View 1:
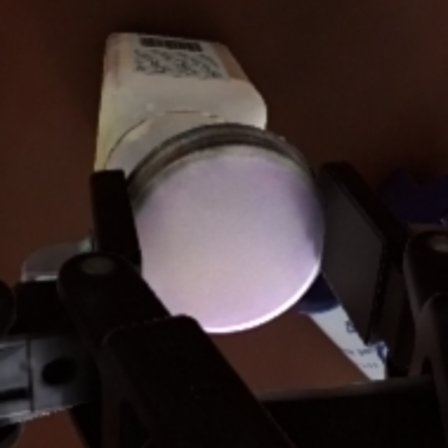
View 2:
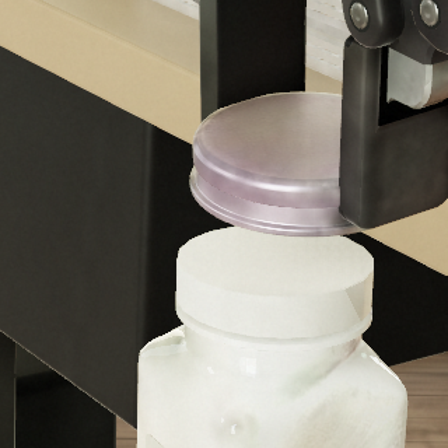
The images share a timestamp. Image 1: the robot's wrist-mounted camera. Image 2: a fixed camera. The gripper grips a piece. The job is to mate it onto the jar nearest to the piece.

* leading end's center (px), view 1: (218, 221)
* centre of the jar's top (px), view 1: (185, 203)
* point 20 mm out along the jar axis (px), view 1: (192, 238)
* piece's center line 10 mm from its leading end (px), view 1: (227, 244)
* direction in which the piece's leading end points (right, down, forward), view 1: [-0.01, -0.33, 0.94]
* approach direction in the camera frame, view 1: [0.06, -0.24, 0.97]
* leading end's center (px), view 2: (305, 185)
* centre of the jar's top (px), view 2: (275, 258)
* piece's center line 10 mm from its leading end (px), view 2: (305, 138)
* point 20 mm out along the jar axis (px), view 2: (279, 162)
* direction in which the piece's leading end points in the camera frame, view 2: [0.06, 0.88, 0.47]
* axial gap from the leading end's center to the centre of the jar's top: 16.6 mm
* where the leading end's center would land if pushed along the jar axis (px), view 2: (301, 265)
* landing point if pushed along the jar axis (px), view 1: (210, 194)
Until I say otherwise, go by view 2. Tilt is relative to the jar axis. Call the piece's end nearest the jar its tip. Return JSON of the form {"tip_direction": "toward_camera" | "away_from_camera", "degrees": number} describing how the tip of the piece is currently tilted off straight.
{"tip_direction": "away_from_camera", "degrees": 6}
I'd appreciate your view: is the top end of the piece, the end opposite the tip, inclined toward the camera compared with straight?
Yes
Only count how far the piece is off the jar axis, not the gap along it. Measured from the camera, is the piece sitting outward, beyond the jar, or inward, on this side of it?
Inward
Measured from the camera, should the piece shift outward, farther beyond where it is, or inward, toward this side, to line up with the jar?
Outward
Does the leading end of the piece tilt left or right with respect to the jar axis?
right
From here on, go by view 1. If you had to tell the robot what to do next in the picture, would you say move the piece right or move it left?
I'd say move it left.
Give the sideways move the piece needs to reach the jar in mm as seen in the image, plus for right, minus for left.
-6.0 mm
